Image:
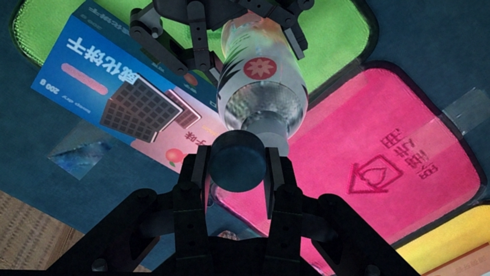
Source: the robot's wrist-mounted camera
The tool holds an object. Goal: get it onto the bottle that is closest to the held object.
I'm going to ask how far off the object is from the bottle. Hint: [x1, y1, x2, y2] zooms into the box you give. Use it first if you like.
[140, 60, 300, 220]
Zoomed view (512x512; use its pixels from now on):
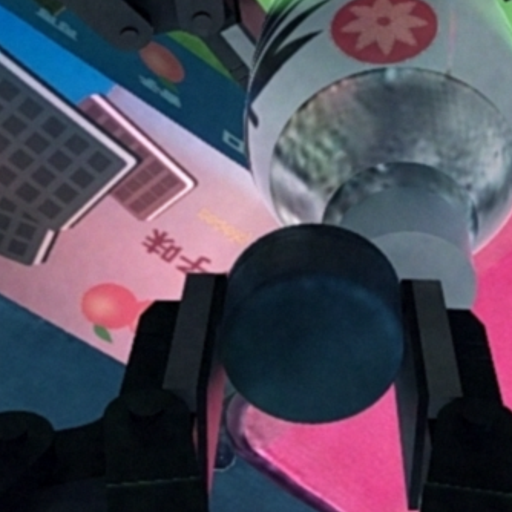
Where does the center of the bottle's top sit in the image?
(405, 290)
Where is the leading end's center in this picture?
(312, 299)
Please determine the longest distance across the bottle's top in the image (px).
143 px
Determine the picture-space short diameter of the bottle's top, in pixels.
114 px
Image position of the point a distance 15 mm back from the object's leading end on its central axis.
(312, 347)
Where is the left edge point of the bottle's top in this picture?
(333, 294)
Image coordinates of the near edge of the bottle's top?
(404, 231)
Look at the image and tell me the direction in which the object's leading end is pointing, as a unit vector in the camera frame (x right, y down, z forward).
[-0.01, -0.50, 0.87]
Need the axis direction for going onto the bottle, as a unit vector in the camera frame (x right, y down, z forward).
[-0.01, -0.57, 0.82]
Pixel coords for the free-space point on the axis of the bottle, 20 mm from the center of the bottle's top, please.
(412, 359)
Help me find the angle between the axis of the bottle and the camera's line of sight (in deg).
37°
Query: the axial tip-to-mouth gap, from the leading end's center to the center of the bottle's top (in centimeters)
0.93 cm
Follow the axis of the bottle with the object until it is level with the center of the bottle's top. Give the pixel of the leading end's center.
(312, 268)
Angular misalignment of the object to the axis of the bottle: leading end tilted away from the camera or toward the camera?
Away
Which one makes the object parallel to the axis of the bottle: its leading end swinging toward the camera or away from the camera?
Toward
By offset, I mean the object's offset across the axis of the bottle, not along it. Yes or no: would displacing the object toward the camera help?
No
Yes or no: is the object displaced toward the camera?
Yes
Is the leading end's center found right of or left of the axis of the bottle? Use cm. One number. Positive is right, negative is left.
-1.70
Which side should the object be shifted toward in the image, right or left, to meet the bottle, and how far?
Right, 17.0 mm
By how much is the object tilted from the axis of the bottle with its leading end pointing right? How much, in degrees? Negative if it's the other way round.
0
